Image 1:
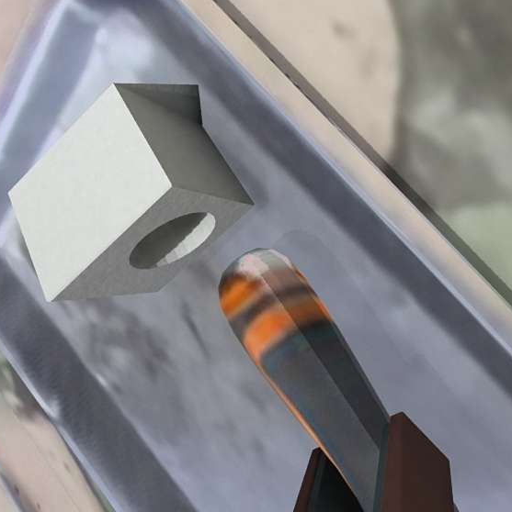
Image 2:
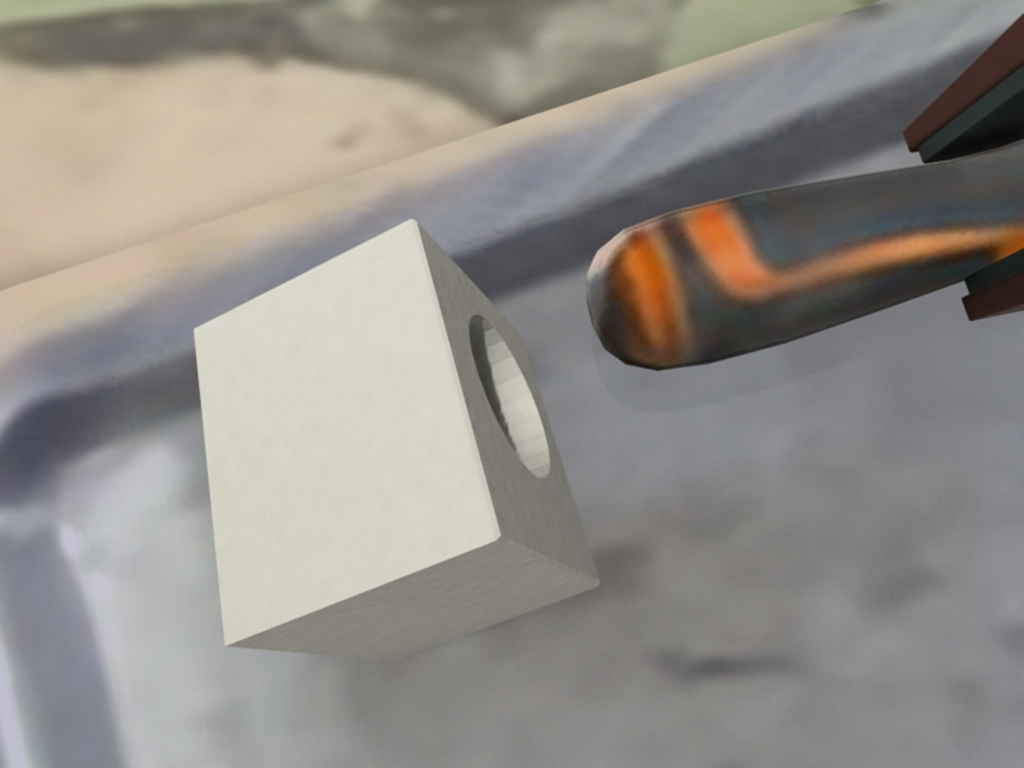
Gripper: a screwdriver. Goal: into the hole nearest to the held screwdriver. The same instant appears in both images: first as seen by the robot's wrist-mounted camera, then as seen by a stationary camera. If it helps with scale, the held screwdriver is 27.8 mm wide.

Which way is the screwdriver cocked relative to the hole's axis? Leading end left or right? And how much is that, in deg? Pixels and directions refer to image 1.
Left, 3.8 degrees

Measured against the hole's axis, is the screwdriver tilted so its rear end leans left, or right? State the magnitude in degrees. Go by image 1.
Right, 3.8 degrees

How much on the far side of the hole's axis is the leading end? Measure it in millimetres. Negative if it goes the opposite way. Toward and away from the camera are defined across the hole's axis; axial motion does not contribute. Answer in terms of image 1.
0.6

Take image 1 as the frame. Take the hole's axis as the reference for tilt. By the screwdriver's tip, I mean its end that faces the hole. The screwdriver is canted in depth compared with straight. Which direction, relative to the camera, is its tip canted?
Toward the camera

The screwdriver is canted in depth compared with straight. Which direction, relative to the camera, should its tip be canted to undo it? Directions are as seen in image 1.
Away from the camera
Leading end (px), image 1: (238, 258)
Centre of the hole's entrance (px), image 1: (174, 241)
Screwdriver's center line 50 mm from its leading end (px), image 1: (330, 393)
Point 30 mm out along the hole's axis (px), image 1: (217, 320)
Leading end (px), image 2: (590, 313)
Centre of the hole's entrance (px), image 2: (511, 395)
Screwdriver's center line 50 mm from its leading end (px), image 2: (864, 243)
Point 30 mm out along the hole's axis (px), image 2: (677, 323)
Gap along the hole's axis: 16.4 mm
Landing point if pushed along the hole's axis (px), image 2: (509, 349)
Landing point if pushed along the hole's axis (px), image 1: (214, 219)

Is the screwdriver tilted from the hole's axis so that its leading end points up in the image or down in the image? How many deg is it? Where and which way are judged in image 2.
Up, 9.6 degrees

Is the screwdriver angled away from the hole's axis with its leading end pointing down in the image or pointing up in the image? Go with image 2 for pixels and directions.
Up

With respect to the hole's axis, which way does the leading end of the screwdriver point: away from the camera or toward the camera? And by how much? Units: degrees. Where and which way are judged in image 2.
Toward, 10.9 degrees

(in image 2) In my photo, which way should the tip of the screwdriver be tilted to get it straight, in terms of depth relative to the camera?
Away from the camera

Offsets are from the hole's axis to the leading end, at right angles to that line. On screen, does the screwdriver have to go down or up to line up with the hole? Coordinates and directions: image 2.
Down

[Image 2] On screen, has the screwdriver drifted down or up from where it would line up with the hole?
Up

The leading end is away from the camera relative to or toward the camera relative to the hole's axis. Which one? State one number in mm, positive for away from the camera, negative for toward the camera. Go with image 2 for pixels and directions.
12.8
